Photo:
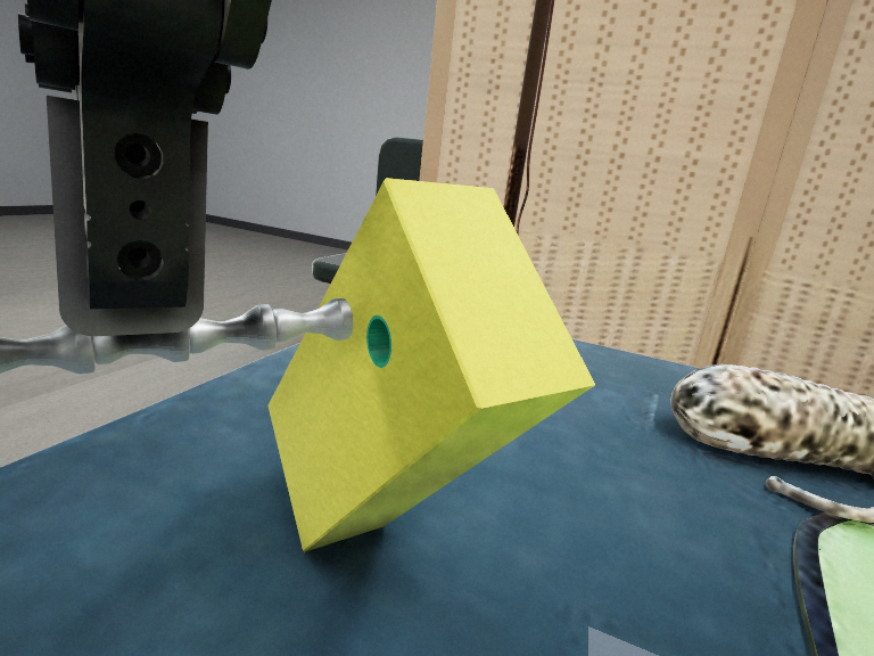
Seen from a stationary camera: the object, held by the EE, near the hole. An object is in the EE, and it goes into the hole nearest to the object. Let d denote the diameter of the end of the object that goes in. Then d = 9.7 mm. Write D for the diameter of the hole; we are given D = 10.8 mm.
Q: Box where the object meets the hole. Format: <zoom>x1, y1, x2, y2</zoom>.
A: <zoom>170, 190, 420, 440</zoom>
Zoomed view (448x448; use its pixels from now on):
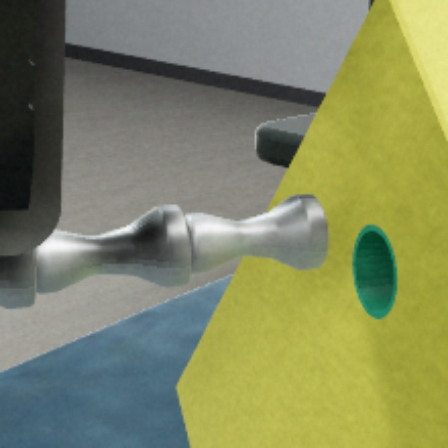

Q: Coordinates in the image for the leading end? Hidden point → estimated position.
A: (314, 231)

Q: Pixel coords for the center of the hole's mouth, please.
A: (374, 271)

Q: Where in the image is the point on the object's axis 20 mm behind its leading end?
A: (159, 246)

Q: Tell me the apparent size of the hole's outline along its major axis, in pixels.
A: 82

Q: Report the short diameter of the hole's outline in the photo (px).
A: 38

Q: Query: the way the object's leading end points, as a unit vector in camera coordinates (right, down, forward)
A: [0.83, -0.10, 0.55]

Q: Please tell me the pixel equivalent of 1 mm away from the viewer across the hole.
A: 3.5

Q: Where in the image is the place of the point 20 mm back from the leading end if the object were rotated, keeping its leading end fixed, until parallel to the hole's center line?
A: (159, 242)

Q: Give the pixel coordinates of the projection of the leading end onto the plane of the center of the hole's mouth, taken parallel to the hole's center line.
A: (360, 227)

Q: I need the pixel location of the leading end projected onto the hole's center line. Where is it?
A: (327, 276)

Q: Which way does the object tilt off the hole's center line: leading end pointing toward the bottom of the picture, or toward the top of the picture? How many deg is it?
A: 1° up

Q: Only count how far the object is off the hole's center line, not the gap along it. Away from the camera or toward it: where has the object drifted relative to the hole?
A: Away from it

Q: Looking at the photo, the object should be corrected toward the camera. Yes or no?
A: Yes

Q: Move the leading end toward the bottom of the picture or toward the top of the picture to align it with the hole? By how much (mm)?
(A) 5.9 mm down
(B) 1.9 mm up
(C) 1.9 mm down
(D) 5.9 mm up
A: A

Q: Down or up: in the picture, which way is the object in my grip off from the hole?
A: up
